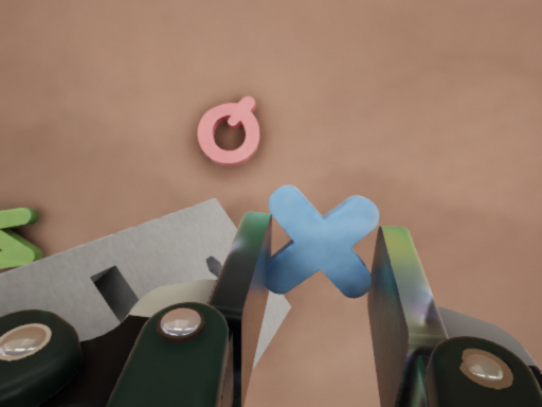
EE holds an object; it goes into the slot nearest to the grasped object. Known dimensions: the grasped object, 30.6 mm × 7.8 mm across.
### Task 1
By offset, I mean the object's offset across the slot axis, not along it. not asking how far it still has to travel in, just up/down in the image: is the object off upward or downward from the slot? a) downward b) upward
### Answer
a
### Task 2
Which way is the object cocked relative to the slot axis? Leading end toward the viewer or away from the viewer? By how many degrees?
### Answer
11.4 degrees toward
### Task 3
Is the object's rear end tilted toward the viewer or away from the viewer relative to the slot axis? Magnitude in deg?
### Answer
11.4 degrees away
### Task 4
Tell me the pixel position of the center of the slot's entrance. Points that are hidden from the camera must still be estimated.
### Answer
[138, 322]
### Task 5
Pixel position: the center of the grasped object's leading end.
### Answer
[268, 283]
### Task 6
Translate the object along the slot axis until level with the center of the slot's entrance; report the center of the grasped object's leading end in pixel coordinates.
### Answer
[171, 345]
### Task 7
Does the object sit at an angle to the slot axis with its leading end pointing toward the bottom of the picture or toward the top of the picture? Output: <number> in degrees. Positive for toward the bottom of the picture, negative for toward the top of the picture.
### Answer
7.0
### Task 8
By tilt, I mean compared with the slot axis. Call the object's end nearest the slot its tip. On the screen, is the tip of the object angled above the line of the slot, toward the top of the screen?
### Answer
No
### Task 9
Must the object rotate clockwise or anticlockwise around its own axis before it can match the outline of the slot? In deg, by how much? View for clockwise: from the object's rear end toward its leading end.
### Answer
4.1 degrees clockwise
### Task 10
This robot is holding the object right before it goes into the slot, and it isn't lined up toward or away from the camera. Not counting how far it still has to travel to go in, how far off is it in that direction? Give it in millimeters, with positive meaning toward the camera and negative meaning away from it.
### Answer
-6 mm
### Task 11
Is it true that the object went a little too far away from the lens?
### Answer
Yes
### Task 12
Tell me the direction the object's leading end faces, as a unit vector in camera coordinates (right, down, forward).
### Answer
[-0.74, 0.66, 0.13]
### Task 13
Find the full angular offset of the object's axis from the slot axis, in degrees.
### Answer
13.4
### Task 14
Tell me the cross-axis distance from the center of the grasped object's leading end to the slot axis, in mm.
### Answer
11
